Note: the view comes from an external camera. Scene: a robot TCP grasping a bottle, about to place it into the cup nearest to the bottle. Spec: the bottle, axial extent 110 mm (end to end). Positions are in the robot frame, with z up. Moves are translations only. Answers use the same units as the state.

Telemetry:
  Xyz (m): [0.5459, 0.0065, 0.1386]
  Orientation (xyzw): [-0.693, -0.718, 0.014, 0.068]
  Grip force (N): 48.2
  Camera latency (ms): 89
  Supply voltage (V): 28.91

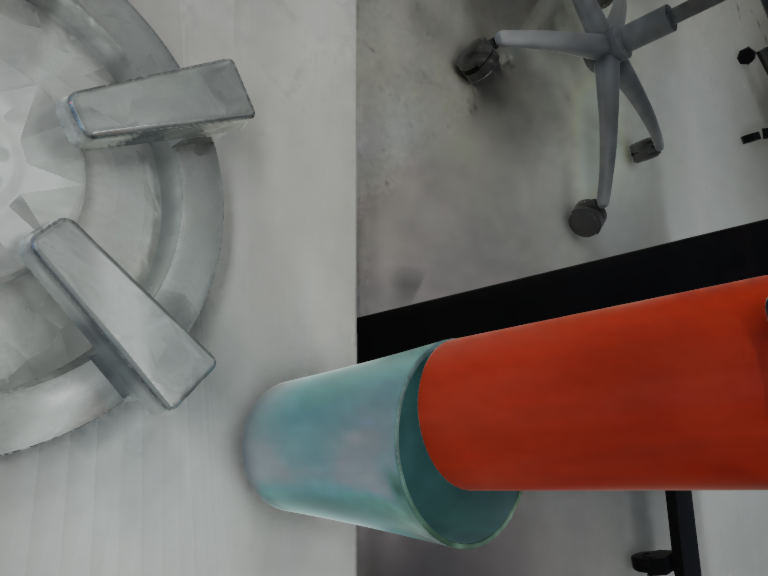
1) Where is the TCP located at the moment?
[0.5459, 0.0065, 0.1386]
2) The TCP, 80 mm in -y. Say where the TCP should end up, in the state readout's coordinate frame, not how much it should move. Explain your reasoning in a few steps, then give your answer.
Now at [0.5459, 0.0065, 0.1386]
Move by [0.0000, -0.0800, 0.0000]
x: 0.5459 + 0.0000 = 0.5459
y: 0.0065 - 0.0800 = -0.0735
z: 0.1386 + 0.0000 = 0.1386
Answer: [0.5459, -0.0735, 0.1386]
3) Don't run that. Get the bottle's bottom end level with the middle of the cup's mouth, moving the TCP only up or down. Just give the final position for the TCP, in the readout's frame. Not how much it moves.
[0.5459, 0.0065, 0.1374]
